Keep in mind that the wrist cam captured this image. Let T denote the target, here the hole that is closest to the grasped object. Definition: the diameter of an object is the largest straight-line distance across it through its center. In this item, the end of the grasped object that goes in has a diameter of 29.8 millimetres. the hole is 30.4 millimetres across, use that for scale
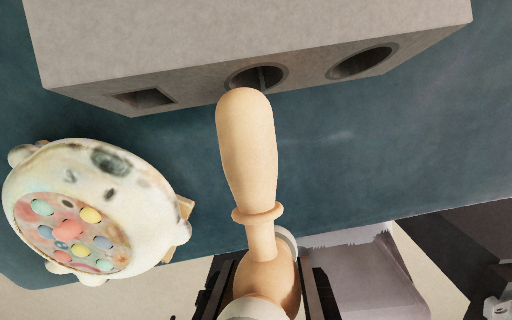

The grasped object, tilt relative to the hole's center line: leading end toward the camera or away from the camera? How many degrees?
0 degrees

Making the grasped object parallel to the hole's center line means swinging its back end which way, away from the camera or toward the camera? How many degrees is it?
0 degrees

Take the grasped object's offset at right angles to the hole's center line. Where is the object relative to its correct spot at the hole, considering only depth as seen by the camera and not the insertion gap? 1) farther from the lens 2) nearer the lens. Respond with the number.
2

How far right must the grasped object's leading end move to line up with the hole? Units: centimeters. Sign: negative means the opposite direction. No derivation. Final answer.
0.94

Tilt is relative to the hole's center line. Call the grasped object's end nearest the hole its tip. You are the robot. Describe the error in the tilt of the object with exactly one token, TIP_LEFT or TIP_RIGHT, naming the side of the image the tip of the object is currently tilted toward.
TIP_RIGHT
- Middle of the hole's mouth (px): (256, 81)
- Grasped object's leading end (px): (240, 90)
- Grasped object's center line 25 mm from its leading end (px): (247, 138)
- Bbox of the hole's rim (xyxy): [229, 65, 283, 92]
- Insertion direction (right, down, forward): [-0.19, -0.98, -0.04]
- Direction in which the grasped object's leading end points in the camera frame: [-0.14, -0.99, -0.04]
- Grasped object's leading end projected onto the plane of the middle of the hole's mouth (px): (238, 79)
